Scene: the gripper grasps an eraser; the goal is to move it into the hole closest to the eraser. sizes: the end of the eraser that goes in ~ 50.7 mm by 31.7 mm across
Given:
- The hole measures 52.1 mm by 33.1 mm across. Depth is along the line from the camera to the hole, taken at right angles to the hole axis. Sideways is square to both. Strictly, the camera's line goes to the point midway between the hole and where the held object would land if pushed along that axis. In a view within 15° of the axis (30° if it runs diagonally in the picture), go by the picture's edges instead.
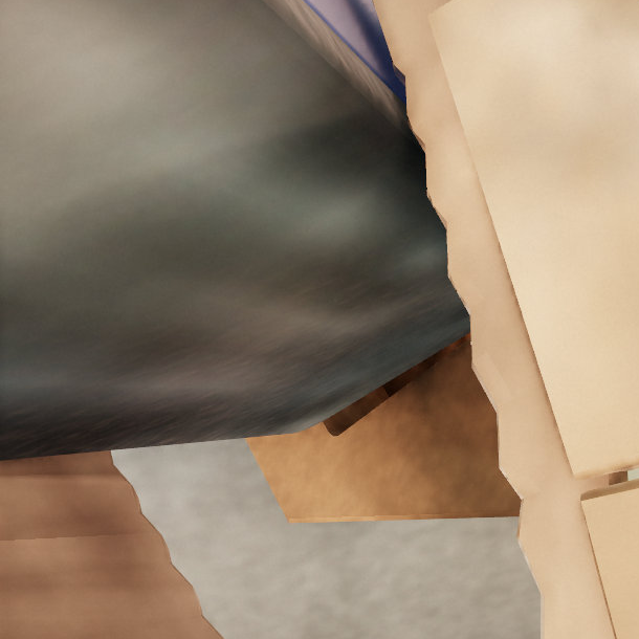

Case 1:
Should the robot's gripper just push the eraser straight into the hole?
Not yet. Tilt the eraser's tail end 3 degrees further from the camera, pivoting on its leading end. Twist it 6 degrees anticlockwise, as seen from its tail end. Move the eraser 1 mm toward the top of the picture and 2 mm further from the camera. Then push it straight in.
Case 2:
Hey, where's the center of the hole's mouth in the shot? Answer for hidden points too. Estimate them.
(399, 275)
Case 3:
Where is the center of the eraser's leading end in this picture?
(386, 273)
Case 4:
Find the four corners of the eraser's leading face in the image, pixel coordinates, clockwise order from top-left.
(234, 269), (463, 115), (562, 279), (309, 430)
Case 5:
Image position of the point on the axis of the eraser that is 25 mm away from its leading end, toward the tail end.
(320, 247)
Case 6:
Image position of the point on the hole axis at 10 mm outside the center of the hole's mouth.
(376, 264)
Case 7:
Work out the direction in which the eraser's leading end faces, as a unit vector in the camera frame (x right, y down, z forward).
[0.34, 0.14, 0.93]
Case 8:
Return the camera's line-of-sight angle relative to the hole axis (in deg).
25
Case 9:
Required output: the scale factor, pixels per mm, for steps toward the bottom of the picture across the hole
5.7
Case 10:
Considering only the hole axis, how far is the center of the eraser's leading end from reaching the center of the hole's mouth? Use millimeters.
9 mm
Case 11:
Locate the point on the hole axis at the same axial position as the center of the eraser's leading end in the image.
(380, 265)
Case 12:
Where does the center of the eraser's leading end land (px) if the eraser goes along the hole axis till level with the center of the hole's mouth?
(405, 282)
